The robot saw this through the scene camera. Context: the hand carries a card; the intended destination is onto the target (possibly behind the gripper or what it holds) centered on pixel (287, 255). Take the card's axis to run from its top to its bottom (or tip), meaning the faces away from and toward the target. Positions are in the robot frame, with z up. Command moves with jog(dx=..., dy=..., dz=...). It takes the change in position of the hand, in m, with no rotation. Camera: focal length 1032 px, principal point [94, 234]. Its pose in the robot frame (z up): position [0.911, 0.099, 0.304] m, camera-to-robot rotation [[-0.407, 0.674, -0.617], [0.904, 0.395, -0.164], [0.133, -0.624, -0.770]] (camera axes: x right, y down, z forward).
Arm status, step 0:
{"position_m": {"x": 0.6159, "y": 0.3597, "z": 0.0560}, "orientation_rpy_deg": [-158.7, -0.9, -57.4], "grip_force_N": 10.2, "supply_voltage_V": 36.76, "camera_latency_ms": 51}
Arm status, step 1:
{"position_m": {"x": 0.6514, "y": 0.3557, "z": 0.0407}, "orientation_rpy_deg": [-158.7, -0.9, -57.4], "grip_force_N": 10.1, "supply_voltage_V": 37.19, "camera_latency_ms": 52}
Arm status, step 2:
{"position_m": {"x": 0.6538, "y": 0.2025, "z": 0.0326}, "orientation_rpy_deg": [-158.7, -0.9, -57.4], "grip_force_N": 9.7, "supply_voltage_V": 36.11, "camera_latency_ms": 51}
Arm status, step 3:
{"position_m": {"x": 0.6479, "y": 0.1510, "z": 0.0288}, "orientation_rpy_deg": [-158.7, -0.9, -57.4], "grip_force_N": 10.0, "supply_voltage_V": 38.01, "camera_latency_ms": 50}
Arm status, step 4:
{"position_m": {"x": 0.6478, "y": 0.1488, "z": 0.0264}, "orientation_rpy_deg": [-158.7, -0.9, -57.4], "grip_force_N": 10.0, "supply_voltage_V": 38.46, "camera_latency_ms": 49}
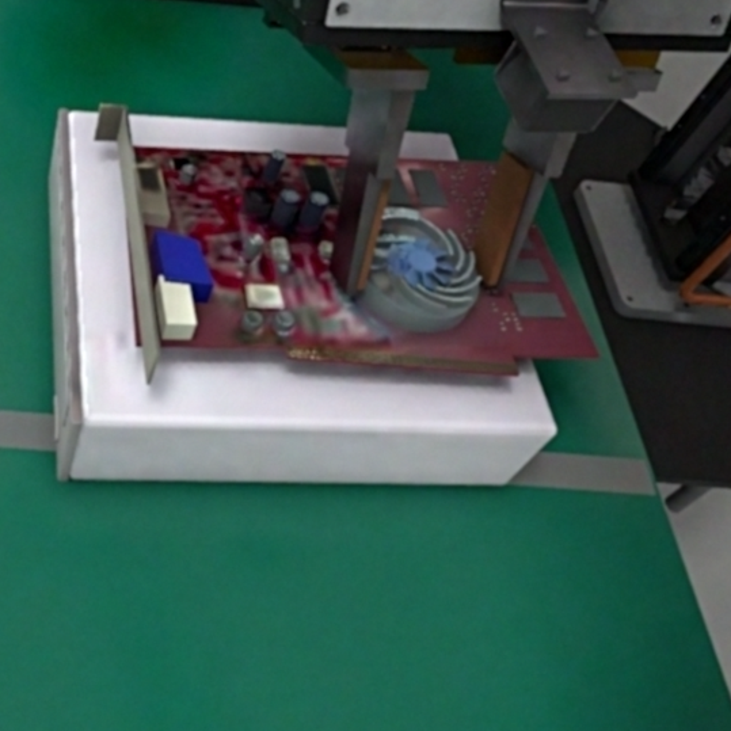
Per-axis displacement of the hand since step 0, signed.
{"x": 0.0319, "y": -0.2109, "z": -0.0296}

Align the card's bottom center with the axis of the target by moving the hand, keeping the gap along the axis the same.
jog(dx=-0.0014, dy=-0.0169, dz=0.0000)

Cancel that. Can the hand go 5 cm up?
jog(dx=0.0000, dy=0.0000, dz=0.0500)
